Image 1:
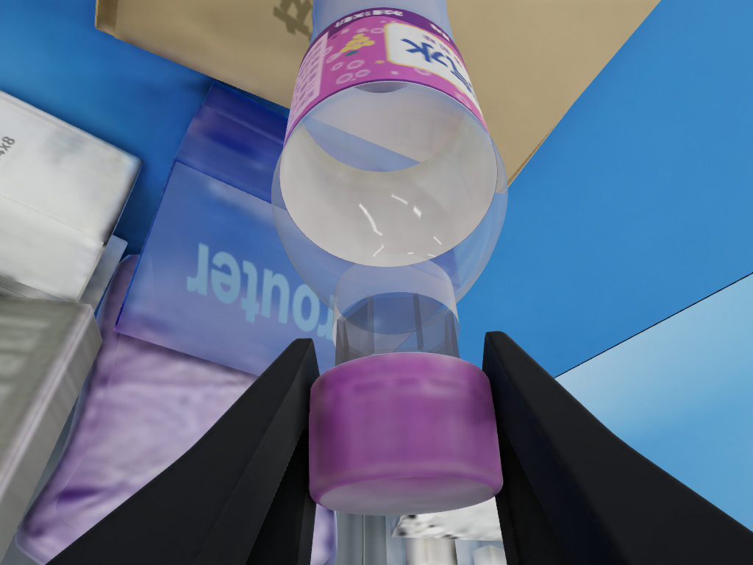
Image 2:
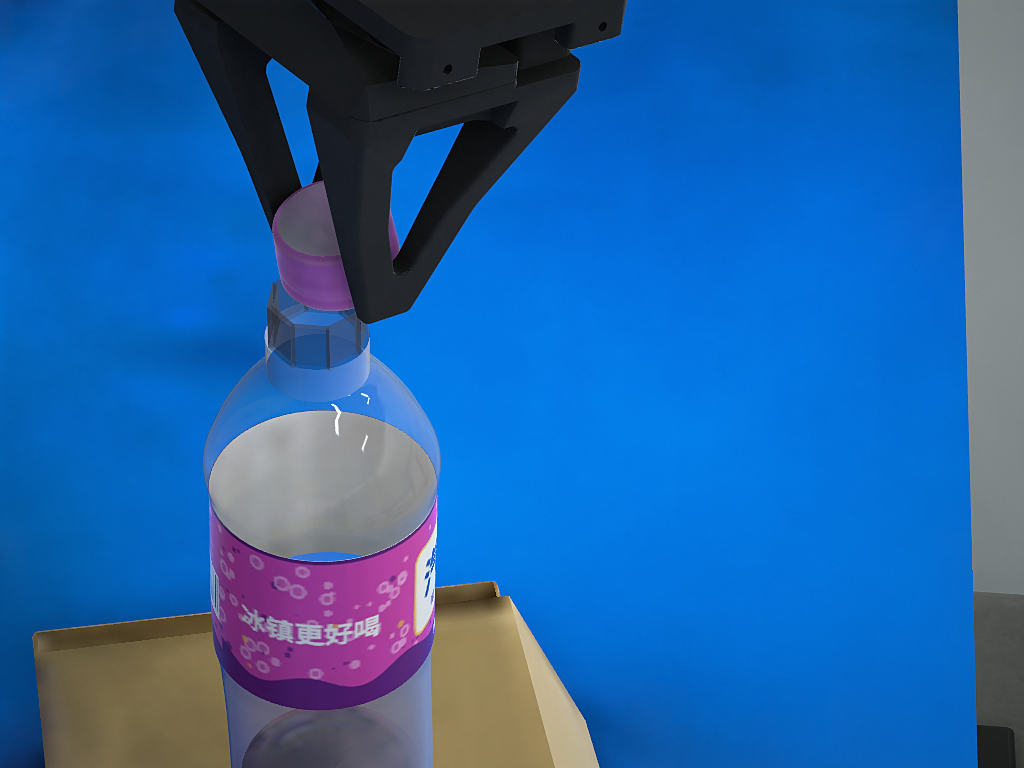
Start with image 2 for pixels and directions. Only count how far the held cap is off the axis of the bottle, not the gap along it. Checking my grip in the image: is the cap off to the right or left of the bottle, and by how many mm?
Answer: Right, 6.2 mm
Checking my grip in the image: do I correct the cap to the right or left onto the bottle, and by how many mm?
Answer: Left, 6.2 mm
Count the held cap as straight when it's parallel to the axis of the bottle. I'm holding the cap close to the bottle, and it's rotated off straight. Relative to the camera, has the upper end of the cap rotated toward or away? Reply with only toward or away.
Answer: toward
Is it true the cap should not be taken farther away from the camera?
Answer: Yes
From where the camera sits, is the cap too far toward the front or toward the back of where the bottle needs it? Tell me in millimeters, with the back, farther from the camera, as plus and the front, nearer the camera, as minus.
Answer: +4.4 mm
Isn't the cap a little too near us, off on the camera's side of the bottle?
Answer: No
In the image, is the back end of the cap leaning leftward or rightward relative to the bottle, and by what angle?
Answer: Leftward, 8°
